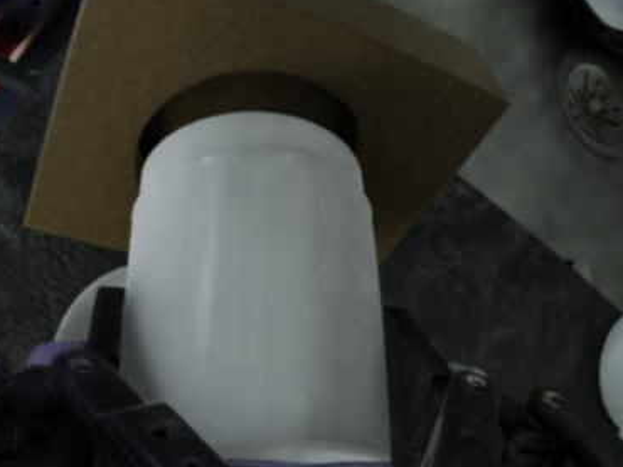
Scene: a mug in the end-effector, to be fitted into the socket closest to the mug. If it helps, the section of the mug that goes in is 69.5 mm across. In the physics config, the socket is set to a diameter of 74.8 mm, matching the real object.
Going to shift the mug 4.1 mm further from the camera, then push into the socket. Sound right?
Not yet. Tilt the mug's tail end 4° to the right and 12° nearer to the camera, pivoting on its leading end. Then make that move, and guide it straight in.
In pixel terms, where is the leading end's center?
(251, 182)
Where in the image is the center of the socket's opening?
(251, 170)
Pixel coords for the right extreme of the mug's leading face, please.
(359, 178)
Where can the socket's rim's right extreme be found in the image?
(367, 161)
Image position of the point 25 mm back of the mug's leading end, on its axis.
(252, 254)
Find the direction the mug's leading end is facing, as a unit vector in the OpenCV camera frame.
[0.07, -0.88, 0.47]
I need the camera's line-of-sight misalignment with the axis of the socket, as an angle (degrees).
41°
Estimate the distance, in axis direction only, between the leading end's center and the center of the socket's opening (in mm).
10.2 mm
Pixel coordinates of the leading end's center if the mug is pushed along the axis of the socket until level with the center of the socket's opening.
(249, 160)
